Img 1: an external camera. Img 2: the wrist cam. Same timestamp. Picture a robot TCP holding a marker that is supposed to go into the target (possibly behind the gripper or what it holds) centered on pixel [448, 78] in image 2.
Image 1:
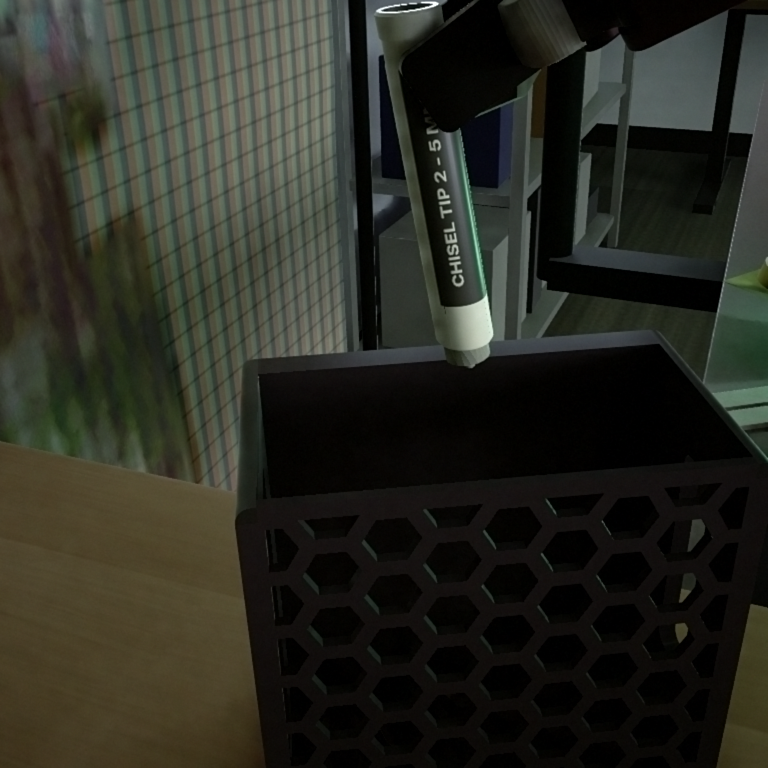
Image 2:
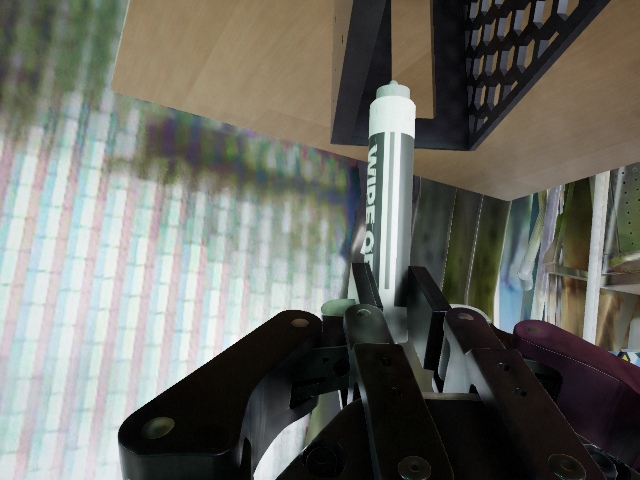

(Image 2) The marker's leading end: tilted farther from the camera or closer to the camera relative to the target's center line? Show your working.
If it were straight, the marker would be seen about 57° from end-on
It's seen about 66° from end-on
Its tail end leans 66 - 57 = 9° farther from the camera, so its leading end points closer to the camera
Answer: Closer
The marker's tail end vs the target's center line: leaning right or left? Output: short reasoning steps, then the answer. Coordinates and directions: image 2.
Leading end at [393, 80]
50 mm back along its center line: [388, 205]
If it were straight, that would be at [394, 200]
The difference has a component of 7.2 px left
At about 2.66 px/mm, that's 7.2 / 2.66 = 2.7 mm
Its tail end leans asin(2.7 / 50) = 3° that way, so its leading end points right
Answer: Left
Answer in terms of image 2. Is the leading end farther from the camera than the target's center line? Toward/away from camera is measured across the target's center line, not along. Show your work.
Image 2: leading end at [393, 80], target at [448, 78]
Image 1: leading end at [469, 367], target at [483, 411]
Let g be the gap along the axis, d the offset away from image 2's camera, and s the offset to the right in image 2
s ≈ -21.2 mm
In image 2 it looks -2.2 mm out along the axis: 0.84 g + 0.54 d + 0.03 s = -2.2
In image 1 it looks -4.4 mm across the axis (right is positive): -0.88 d + 0.48 s = -4.4
Solving: g = 2.4 mm, d = -6.6 mm
Answer: No
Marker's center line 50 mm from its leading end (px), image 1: [443, 207]
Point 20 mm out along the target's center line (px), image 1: [485, 347]
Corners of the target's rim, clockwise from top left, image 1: [257, 373], [659, 343], [754, 457], [255, 500]
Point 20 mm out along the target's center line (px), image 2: [449, 124]
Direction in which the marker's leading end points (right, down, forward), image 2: [0.05, -1.00, 0.08]
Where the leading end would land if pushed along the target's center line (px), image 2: [393, 75]
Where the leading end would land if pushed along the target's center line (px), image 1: [469, 374]
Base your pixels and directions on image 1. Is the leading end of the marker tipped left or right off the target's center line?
Right
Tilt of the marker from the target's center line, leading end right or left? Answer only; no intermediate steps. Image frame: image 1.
Right
